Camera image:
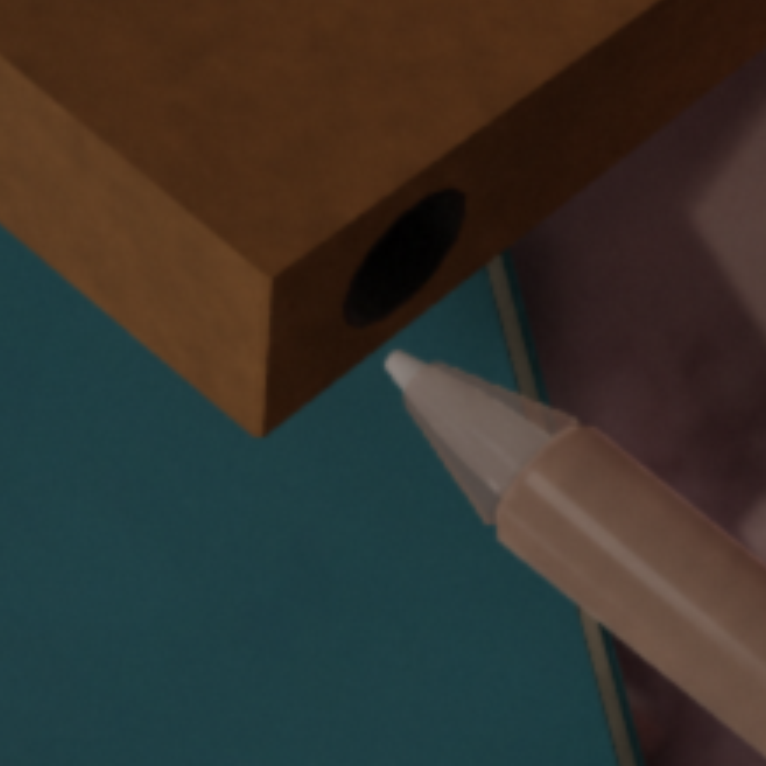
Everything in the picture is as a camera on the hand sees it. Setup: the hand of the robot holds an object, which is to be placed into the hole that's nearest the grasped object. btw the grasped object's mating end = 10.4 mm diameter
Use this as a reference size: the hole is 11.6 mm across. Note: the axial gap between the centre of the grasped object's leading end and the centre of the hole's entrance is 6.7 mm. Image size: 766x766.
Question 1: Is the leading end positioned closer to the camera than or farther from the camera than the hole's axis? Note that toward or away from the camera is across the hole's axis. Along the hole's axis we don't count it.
Closer
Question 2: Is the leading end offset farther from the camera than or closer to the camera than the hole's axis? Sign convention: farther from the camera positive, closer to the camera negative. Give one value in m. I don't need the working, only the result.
-0.0073
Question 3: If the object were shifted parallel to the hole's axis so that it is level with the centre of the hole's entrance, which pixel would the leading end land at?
(320, 299)
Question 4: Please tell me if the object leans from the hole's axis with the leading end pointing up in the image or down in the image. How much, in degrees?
Down, 1°
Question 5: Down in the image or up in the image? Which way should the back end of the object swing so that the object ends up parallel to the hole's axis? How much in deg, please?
Down, 1°
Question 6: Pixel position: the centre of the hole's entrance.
(405, 259)
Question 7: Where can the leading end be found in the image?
(391, 358)
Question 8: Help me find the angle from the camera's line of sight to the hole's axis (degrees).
69°
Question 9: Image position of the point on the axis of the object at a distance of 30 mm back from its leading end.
(719, 622)
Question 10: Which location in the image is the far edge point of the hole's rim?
(426, 278)
